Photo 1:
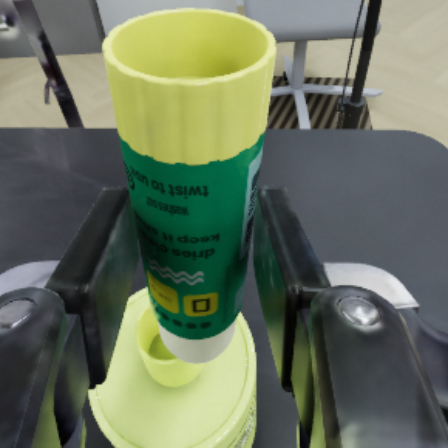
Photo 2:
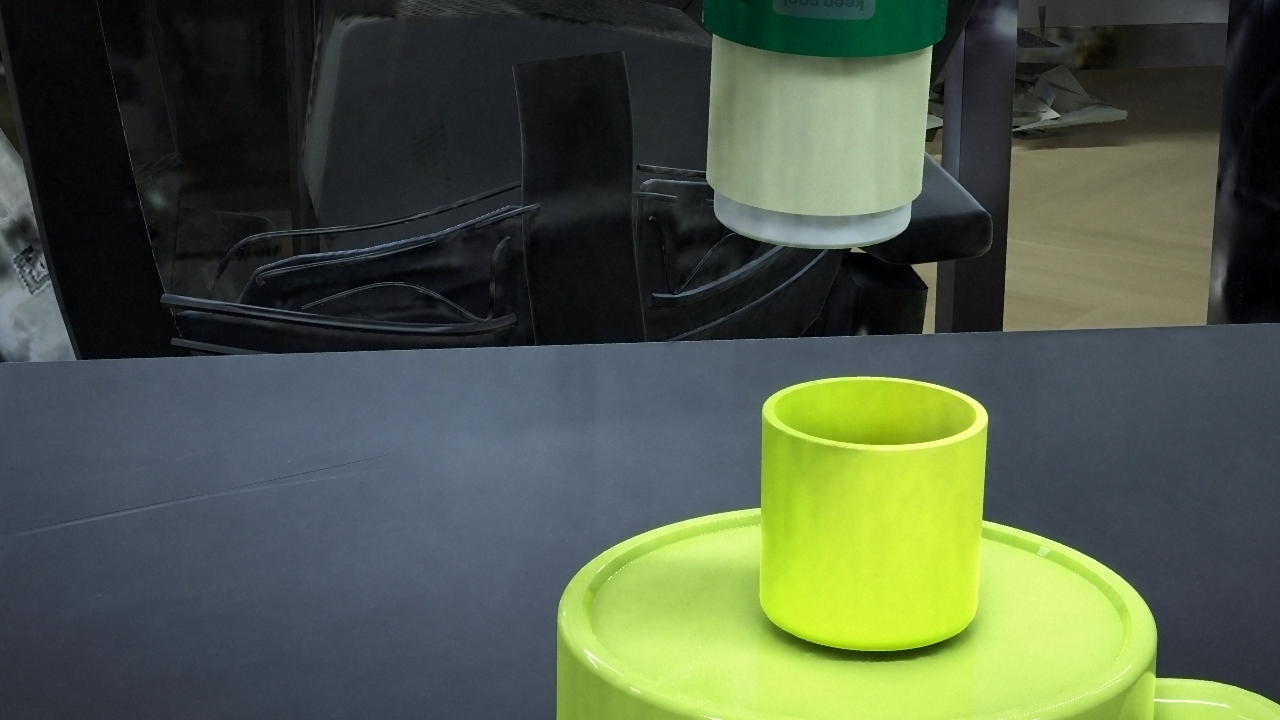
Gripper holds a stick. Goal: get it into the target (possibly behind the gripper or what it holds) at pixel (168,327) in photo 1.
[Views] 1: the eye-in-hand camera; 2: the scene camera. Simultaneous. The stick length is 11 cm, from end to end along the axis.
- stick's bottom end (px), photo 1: [197, 327]
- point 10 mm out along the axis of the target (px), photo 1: [164, 317]
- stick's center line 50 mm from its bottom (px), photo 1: [195, 244]
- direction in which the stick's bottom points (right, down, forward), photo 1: [0.00, 0.76, 0.65]
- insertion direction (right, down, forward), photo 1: [0.08, 0.75, 0.66]
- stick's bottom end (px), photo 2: [811, 218]
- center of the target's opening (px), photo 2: [874, 411]
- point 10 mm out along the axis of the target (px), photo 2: [877, 341]
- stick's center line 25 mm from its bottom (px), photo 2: [823, 25]
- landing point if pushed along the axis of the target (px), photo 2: [805, 458]
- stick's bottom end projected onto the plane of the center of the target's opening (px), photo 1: [204, 362]

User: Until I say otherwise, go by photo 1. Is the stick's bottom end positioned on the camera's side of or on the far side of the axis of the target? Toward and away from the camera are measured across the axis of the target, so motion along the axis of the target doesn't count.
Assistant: camera's side

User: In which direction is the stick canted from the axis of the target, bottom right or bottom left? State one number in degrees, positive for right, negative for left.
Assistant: -4

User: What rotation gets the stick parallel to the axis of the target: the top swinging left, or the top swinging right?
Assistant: left

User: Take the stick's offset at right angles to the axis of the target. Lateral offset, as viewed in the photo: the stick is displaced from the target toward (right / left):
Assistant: Right
